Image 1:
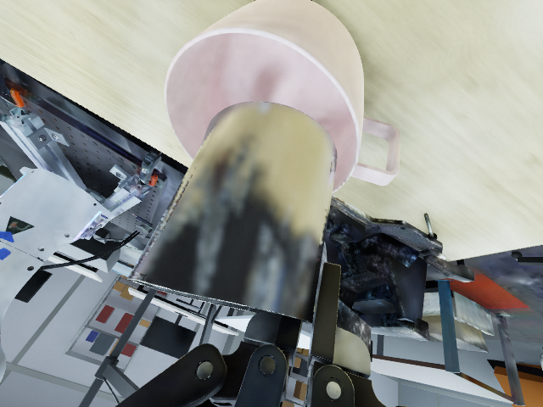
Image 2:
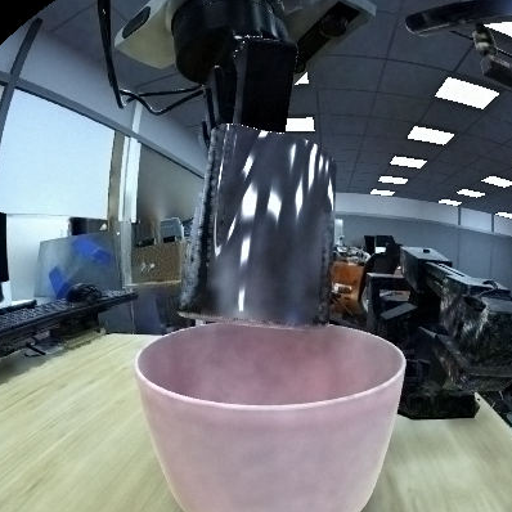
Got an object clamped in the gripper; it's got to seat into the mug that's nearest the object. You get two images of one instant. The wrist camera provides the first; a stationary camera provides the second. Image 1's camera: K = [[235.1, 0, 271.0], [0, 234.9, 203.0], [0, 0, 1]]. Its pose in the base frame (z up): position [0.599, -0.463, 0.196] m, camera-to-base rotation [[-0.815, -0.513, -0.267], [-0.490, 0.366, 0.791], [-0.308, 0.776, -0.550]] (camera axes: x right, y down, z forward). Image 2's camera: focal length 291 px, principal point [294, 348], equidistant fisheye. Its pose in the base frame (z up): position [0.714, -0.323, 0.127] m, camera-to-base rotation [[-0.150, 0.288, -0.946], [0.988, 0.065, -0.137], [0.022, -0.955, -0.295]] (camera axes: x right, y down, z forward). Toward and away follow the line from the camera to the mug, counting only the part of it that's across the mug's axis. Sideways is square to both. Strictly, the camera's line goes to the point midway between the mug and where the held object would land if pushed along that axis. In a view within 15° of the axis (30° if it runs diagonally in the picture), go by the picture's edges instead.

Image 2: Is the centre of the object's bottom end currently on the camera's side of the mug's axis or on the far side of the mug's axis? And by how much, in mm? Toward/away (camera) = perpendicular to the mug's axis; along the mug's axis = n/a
11 mm to the far side
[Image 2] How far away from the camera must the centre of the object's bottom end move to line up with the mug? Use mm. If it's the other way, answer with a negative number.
-11
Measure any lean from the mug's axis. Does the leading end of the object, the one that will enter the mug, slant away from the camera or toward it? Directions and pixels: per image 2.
toward
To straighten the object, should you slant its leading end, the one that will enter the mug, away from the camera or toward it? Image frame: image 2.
away
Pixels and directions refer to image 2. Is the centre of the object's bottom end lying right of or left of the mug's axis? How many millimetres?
8 mm left
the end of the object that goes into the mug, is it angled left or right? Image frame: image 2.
left
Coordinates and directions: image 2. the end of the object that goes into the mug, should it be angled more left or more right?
right
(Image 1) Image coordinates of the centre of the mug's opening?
[256, 144]
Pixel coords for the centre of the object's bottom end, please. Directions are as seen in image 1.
[270, 153]
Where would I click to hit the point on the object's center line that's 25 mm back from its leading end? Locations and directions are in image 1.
[262, 189]
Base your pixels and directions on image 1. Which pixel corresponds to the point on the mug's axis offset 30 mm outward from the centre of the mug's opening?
[237, 178]
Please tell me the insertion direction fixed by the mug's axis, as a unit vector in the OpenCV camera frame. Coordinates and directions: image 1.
[0.31, -0.78, 0.55]
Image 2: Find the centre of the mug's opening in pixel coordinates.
[269, 346]
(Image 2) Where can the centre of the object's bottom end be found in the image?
[252, 321]
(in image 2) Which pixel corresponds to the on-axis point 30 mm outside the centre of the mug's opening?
[270, 282]
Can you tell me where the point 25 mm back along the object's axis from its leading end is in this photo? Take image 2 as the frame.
[258, 271]
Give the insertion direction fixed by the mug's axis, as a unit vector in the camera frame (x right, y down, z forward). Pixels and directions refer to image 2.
[-0.02, 0.96, 0.29]
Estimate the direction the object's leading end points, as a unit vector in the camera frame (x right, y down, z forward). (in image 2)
[-0.11, 0.98, 0.13]
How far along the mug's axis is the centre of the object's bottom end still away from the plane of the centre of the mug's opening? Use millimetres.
10 mm
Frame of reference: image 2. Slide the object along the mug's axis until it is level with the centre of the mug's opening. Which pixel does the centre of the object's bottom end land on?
[252, 339]
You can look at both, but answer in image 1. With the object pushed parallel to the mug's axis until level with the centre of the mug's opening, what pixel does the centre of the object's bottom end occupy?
[275, 142]
